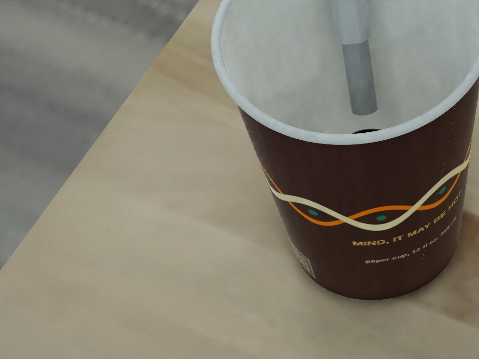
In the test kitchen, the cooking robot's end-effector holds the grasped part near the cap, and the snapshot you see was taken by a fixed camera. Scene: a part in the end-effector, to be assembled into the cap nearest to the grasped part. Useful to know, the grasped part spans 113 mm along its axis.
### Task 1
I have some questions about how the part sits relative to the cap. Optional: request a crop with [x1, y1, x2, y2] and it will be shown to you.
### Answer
[290, 40, 450, 200]
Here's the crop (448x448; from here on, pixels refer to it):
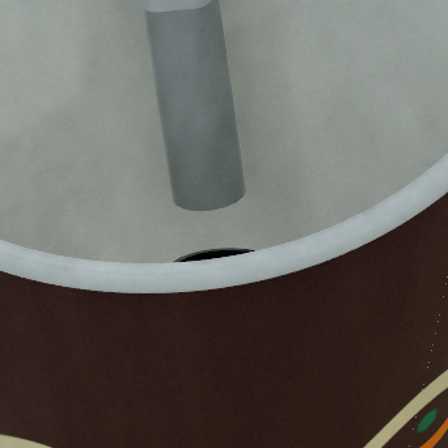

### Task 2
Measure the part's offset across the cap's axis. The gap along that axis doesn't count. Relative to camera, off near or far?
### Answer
Far

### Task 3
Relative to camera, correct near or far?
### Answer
Near

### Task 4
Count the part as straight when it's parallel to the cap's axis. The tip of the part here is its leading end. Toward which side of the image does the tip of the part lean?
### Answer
Right

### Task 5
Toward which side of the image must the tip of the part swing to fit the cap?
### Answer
Left

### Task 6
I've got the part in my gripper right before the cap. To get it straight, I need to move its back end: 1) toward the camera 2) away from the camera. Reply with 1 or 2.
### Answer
2

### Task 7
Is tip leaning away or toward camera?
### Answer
away

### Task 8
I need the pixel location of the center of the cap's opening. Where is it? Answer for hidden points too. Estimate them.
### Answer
(219,264)

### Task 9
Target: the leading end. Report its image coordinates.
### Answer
(209,192)

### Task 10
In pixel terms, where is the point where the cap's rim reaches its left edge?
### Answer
(175,268)

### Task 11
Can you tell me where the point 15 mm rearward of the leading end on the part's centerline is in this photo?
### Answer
(192,81)

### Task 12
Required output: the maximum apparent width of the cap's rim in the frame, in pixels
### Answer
87

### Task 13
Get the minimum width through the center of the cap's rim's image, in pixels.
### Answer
28

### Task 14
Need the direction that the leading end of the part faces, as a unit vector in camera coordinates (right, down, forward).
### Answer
[0.16, 0.86, 0.49]

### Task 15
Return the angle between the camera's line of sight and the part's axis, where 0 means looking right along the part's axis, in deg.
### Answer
62

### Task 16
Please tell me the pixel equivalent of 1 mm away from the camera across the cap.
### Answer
2.7

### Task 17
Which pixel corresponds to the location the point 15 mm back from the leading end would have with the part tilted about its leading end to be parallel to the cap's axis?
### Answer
(199,72)
